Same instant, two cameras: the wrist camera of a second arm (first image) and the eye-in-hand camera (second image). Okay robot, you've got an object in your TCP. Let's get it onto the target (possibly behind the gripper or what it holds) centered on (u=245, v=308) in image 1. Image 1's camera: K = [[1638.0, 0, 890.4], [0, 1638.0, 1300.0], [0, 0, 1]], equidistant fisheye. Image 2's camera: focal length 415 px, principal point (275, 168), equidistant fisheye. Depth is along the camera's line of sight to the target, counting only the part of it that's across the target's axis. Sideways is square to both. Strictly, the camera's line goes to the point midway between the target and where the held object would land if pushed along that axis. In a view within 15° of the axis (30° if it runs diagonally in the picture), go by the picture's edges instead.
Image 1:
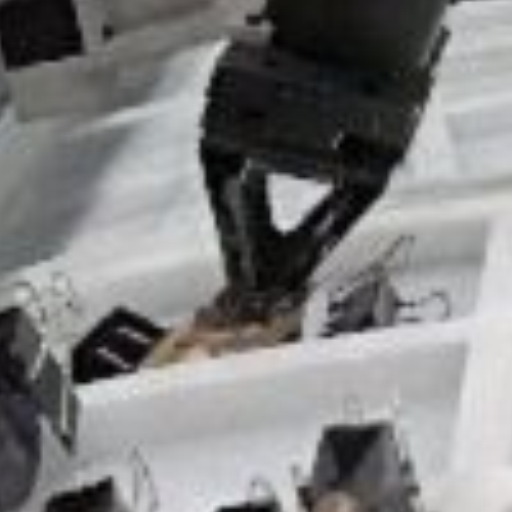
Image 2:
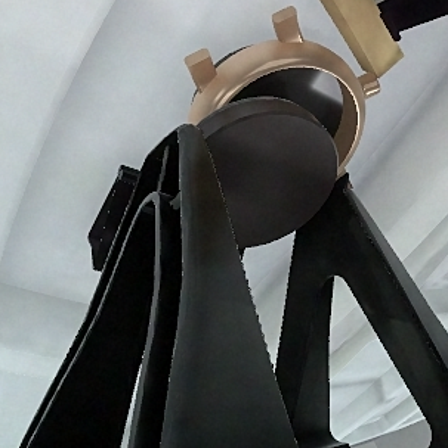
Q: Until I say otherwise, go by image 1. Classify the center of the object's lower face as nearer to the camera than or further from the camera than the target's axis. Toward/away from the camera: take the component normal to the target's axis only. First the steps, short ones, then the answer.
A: Image 1: leading end at (265, 304), target at (245, 308)
Image 2: leading end at (251, 168), target at (288, 140)
Let g be the gap along the axis, d the offset away from image 1's camera, and s the offset to the right in image 1
s ≈ 6.9 mm
In image 1 it looks -0.9 mm out along the axis: 0.92 g + 0.38 d = -0.9
In image 2 it looks -9.7 mm across the axis (right is positive): 0.62 d - 0.79 s = -9.7
Solving: g = 1.9 mm, d = -6.9 mm
Answer: nearer
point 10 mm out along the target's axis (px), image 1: (240, 284)
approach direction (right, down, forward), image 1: [-0.02, 0.50, 0.87]
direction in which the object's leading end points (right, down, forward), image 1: [-0.02, 0.50, 0.87]
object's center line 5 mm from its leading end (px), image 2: (258, 182)
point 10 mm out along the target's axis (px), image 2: (306, 167)
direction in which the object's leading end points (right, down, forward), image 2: [-0.35, -0.58, 0.74]
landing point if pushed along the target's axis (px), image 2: (248, 163)
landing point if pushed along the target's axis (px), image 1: (266, 309)
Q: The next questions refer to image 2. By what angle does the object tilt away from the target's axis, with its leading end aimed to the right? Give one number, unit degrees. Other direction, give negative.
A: 0
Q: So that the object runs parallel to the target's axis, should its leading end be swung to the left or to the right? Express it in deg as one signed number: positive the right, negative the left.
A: 0
